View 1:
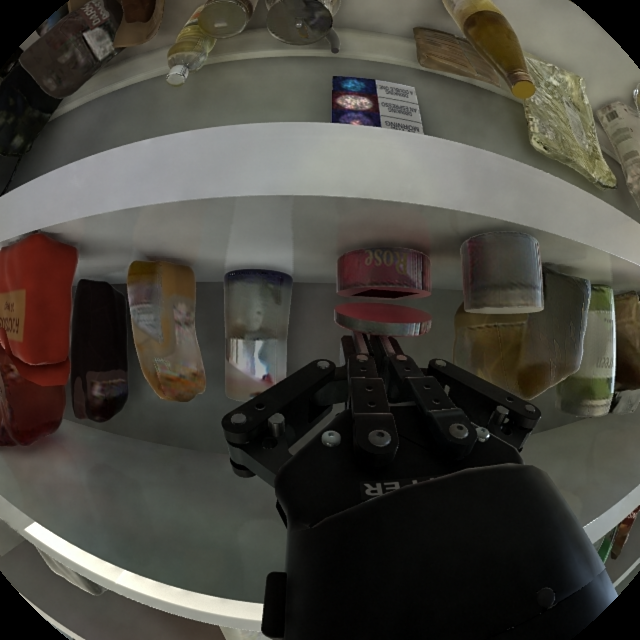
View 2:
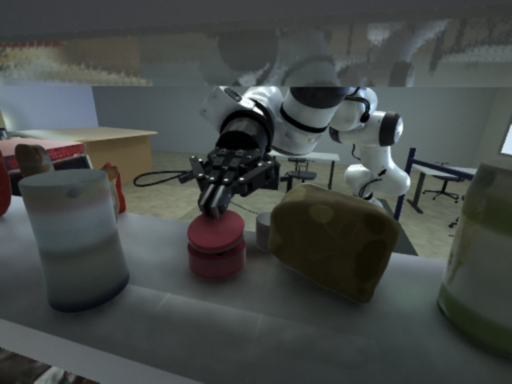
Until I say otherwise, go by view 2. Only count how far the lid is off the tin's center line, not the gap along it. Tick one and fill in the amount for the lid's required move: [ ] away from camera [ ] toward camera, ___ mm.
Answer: Toward camera, 6.5 mm

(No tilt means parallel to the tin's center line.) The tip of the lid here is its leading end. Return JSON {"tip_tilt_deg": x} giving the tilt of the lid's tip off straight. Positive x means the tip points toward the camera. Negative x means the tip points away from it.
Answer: {"tip_tilt_deg": -14.0}

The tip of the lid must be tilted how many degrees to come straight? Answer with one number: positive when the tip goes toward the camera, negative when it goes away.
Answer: +14.0°

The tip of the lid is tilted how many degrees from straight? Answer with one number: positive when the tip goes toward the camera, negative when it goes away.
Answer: -14.0°

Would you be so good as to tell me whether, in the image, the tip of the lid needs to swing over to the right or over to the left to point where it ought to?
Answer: It needs to swing 7.0° over to the left.
